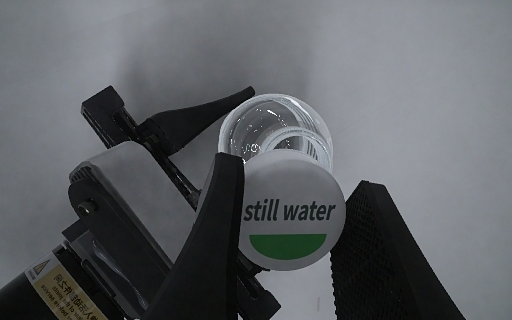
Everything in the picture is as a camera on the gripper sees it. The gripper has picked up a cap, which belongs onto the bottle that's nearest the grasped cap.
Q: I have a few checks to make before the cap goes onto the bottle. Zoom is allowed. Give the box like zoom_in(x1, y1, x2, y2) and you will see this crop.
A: zoom_in(140, 80, 340, 280)
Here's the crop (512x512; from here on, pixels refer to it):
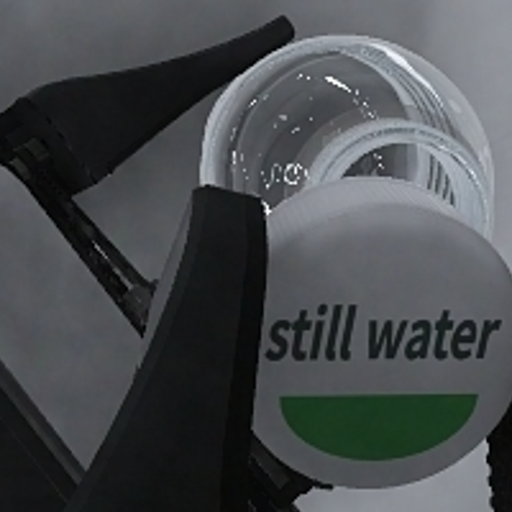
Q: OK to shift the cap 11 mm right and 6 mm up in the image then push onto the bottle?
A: No. Tilt the cap's back end 5° left and 9° up in the image, pivoting on its leading end. Then make that move, and guide it straight on.
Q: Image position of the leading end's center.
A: [359, 313]
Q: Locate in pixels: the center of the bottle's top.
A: [405, 219]
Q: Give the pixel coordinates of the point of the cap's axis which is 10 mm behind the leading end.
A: [379, 347]
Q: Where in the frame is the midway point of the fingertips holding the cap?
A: [384, 293]
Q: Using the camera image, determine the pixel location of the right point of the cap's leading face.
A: [496, 308]
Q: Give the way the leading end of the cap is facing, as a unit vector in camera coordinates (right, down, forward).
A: [-0.15, -0.25, 0.96]
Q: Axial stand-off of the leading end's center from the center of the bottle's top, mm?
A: Unclear when looking along the axis: about 29 to 46 mm. A look from the side would help.
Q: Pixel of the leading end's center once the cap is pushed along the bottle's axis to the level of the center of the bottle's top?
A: [329, 266]
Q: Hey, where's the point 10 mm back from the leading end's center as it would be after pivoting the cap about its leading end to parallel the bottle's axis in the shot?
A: [371, 332]
